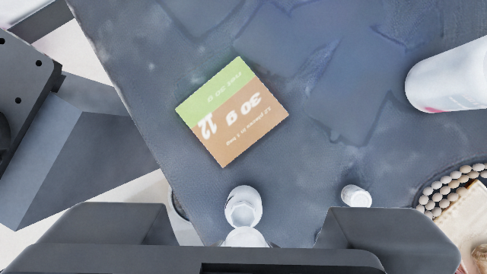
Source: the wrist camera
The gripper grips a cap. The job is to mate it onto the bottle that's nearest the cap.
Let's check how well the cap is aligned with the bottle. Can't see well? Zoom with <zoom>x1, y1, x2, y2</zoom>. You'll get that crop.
<zoom>210, 160, 310, 260</zoom>
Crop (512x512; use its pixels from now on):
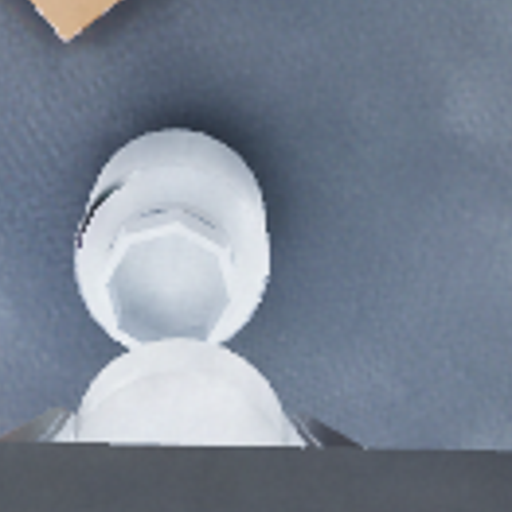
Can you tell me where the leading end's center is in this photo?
(180, 442)
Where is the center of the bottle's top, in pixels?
(168, 293)
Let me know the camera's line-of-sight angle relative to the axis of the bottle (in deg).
20°
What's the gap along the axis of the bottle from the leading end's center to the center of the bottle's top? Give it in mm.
32.8 mm
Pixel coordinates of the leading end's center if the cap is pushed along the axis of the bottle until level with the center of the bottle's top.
(184, 337)
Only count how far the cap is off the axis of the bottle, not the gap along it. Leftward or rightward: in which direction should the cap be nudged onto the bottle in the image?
Leftward
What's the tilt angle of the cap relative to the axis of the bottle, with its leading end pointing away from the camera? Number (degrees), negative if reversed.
2
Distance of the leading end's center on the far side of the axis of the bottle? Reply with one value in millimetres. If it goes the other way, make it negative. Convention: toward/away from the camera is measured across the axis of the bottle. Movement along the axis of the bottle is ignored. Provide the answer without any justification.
6.7
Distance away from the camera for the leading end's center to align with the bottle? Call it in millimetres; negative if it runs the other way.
-6.7
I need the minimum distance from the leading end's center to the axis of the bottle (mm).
7.2 mm
